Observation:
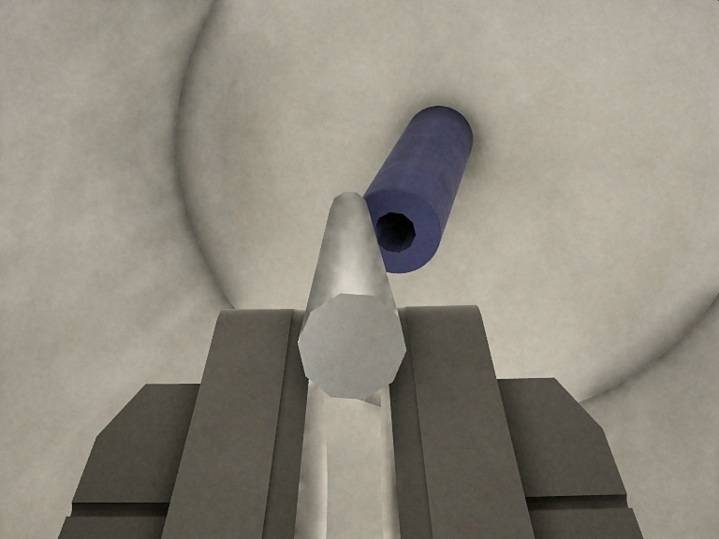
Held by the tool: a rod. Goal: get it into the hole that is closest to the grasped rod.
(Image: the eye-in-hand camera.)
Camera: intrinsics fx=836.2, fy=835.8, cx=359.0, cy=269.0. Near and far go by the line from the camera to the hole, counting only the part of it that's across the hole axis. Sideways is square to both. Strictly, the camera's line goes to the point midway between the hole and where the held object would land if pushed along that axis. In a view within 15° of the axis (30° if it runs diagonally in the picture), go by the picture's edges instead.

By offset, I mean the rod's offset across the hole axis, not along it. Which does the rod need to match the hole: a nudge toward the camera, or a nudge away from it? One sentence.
It needs a nudge away from the camera.

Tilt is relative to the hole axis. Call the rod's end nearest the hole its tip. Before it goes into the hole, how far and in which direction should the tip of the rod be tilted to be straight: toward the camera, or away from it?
20° toward the camera

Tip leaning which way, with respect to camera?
Away from the camera.

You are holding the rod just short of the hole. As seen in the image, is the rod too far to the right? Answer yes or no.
No

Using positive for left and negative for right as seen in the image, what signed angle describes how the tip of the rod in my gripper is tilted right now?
4°

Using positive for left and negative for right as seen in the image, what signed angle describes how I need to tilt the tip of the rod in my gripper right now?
-4°

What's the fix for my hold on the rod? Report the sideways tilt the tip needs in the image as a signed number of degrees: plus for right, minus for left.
4°
